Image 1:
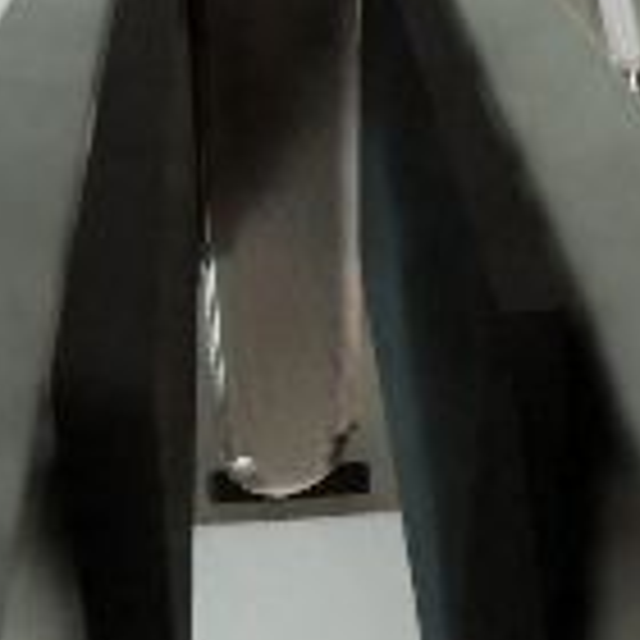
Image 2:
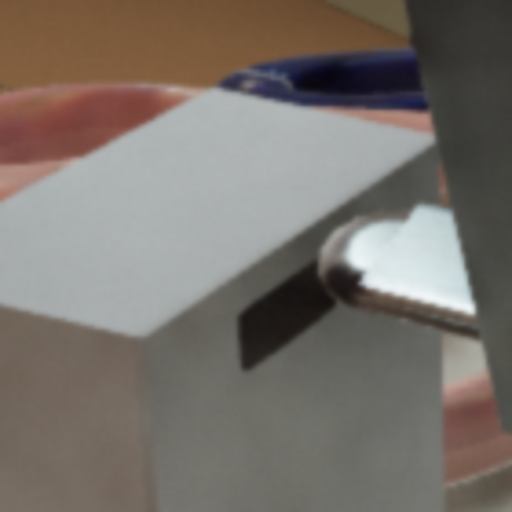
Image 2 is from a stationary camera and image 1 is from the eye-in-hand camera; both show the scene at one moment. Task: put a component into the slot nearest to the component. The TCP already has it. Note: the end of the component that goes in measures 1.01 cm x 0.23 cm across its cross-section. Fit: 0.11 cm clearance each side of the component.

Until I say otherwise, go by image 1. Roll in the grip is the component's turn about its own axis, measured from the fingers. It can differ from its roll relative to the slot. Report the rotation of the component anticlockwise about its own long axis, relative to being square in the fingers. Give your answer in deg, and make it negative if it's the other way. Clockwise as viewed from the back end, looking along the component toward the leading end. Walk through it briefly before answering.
Across its leading end, its midline runs from (244, 504) to (336, 481)
Square in the fingers, that would run from (241, 496) to (340, 489)
So it's rolled about 18° anticlockwise
Answer: +18

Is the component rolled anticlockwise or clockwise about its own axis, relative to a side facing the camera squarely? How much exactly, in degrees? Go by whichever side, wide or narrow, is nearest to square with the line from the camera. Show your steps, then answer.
Across its leading end, its midline runs from (244, 504) to (336, 481)
Square to the camera, that would run from (241, 495) to (340, 489)
So it's rolled about 19° anticlockwise
Answer: anticlockwise, 19 degrees

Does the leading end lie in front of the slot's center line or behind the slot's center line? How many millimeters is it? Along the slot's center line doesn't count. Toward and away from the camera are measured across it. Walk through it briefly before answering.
Image 1: leading end at (291, 493), slot at (290, 482)
Image 2: leading end at (326, 241), slot at (290, 309)
Let g be the gap along the axis, d the offset away from image 1's camera, and s the offset to the right in image 1
s ≈ 0.0 mm
In image 1 it looks -0.8 mm out along the axis: 0.83 g + 0.56 d = -0.8
In image 2 it looks -4.8 mm across the axis (down is positive): 0.9 d + 0.45 s = -4.8
Solving: g = 2.6 mm, d = -5.3 mm
Answer: in front, 5.3 mm

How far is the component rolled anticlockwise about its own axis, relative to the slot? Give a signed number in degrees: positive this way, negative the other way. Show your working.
Across its leading end, its midline runs from (244, 504) to (336, 481)
Matched to the slot, that would run from (241, 496) to (340, 488)
So it's rolled about 17° anticlockwise
Answer: +17
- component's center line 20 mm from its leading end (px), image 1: (276, 232)
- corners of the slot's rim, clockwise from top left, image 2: (237, 313), (336, 245), (338, 306), (241, 377)
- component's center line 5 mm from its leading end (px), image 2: (397, 257)
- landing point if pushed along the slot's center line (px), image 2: (288, 233)
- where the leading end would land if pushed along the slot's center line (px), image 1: (292, 524)
